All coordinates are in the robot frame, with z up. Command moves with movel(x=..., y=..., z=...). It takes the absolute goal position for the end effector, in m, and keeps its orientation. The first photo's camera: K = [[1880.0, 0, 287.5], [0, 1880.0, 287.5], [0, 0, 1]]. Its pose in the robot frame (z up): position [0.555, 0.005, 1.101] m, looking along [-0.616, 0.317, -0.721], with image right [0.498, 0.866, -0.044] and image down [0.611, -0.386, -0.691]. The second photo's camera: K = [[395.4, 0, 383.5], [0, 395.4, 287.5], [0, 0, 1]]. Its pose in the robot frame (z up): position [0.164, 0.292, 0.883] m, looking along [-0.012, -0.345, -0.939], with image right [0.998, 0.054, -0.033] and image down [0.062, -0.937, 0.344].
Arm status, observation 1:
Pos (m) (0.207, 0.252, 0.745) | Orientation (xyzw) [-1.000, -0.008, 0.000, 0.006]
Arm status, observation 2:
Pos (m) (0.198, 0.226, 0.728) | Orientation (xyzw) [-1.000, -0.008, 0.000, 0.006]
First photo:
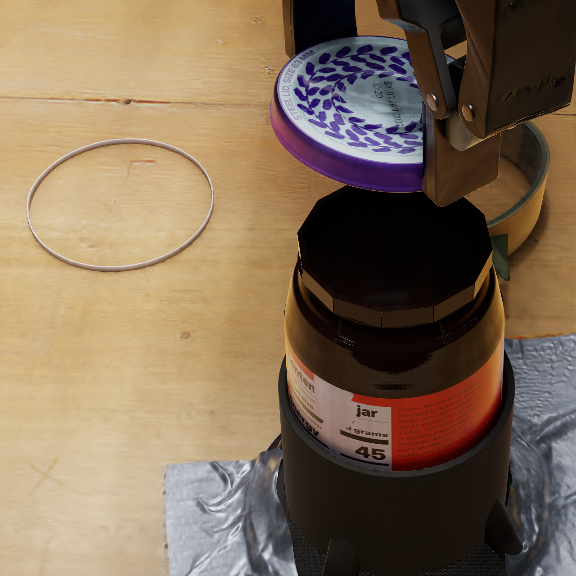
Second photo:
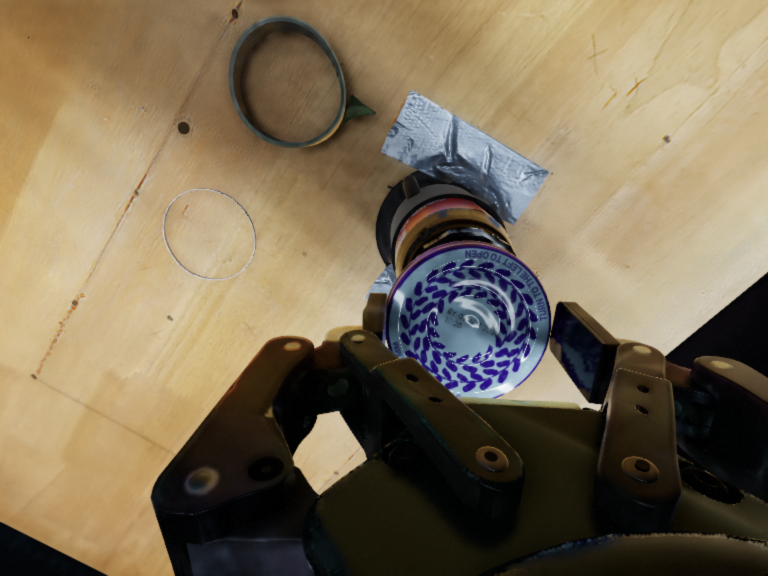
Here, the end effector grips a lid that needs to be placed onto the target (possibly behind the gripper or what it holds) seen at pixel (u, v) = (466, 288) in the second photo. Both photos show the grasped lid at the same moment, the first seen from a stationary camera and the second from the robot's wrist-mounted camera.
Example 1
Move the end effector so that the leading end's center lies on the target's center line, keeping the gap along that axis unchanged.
movel(x=0.206, y=0.225, z=0.728)
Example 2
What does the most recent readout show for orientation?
[-1.000, -0.008, 0.000, 0.006]
